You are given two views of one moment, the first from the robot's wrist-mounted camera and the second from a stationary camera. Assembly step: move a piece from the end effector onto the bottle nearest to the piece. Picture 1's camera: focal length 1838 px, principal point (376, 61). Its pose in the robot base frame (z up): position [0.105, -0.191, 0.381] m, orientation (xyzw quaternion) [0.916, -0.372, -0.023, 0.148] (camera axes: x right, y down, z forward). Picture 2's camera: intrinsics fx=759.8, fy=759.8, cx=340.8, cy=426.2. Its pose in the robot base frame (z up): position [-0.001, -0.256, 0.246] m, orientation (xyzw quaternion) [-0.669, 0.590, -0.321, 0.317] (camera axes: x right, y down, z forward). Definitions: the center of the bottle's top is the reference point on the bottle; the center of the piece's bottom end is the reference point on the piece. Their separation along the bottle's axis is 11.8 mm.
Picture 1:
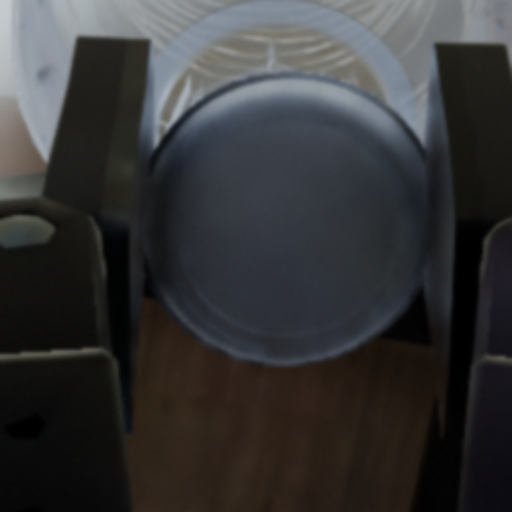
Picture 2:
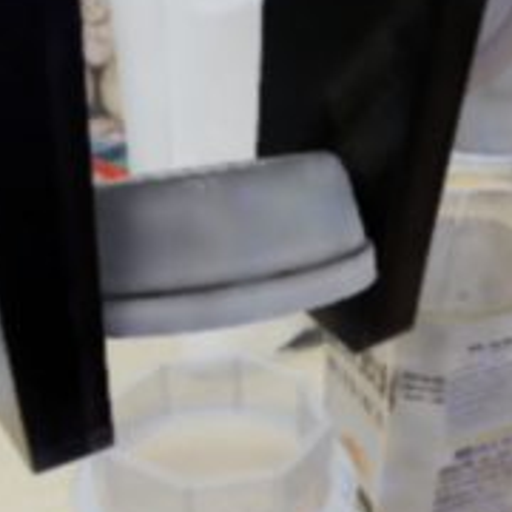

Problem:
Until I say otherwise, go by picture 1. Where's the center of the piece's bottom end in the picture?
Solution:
(289, 214)

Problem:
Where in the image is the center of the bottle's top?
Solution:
(272, 172)

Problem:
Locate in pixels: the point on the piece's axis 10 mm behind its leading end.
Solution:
(291, 223)

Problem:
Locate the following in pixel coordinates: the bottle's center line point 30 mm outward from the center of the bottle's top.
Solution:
(277, 289)

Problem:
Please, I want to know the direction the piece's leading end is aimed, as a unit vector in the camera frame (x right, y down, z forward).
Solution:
[-0.06, 0.01, 1.00]

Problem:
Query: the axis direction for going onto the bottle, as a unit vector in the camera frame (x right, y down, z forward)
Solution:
[-0.07, -0.29, 0.96]

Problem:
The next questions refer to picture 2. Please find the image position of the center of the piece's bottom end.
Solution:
(224, 302)

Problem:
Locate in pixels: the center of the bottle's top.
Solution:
(215, 410)

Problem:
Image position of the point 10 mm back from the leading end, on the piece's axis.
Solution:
(201, 191)

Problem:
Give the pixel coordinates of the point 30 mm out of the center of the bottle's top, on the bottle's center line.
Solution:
(198, 96)

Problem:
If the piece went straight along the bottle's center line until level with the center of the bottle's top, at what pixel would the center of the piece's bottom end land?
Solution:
(228, 406)

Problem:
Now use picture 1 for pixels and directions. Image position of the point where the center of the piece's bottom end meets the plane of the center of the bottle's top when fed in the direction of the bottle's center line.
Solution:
(287, 173)

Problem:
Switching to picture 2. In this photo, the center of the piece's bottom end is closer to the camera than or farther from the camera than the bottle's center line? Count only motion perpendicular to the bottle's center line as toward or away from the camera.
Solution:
farther

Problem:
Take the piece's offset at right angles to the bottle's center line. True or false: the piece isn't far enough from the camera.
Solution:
False

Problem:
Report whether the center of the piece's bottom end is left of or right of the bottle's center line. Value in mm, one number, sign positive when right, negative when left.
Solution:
1.4

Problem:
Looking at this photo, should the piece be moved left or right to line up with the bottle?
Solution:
It should be moved left.

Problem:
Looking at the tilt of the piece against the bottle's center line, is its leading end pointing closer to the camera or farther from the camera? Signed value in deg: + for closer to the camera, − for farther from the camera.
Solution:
14.5

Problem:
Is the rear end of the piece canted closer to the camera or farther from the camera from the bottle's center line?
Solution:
farther

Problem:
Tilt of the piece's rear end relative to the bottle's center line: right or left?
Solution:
left
